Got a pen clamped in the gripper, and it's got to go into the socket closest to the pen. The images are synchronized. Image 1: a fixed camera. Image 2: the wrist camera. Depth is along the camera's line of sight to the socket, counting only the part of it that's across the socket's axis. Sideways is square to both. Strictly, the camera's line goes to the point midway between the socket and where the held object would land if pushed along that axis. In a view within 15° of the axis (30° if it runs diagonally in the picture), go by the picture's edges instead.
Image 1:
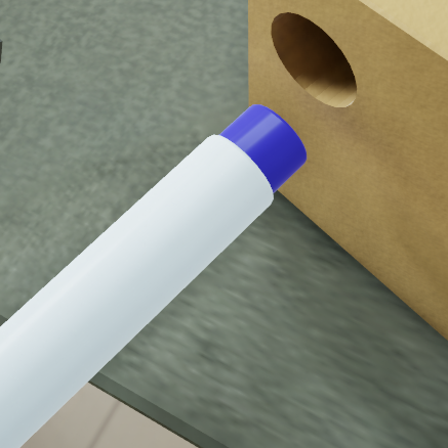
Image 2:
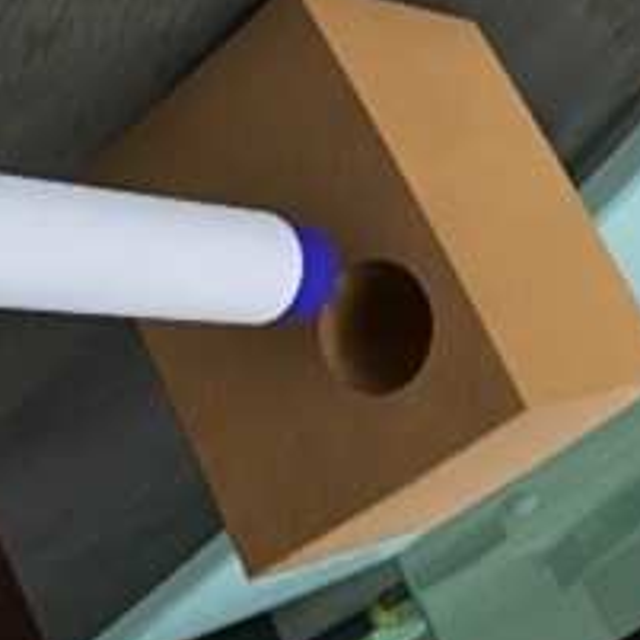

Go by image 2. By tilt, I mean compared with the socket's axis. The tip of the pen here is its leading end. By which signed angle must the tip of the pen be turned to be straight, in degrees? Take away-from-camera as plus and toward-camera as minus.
+4°

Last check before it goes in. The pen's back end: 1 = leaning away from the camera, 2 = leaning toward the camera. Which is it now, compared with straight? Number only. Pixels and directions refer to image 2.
1
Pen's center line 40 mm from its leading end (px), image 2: (62,246)
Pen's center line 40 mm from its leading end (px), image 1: (74,324)
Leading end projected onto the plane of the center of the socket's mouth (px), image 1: (316,102)
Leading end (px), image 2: (301,272)

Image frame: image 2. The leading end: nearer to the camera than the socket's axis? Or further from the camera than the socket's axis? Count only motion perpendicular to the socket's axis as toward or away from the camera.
Further

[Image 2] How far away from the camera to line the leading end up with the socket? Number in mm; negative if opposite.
-5.4
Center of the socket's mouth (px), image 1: (312,60)
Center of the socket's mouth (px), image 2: (375,327)
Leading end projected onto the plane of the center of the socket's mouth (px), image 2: (335,271)

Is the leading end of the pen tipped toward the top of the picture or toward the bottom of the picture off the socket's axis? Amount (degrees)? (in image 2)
Down, 5 deg
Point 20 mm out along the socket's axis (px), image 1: (210,140)
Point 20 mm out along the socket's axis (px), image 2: (285,335)
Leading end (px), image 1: (279,132)

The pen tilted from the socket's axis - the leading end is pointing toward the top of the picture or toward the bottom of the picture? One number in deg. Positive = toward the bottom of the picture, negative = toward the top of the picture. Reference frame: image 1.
-4

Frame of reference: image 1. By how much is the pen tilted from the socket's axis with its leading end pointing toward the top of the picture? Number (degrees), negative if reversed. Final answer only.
+4
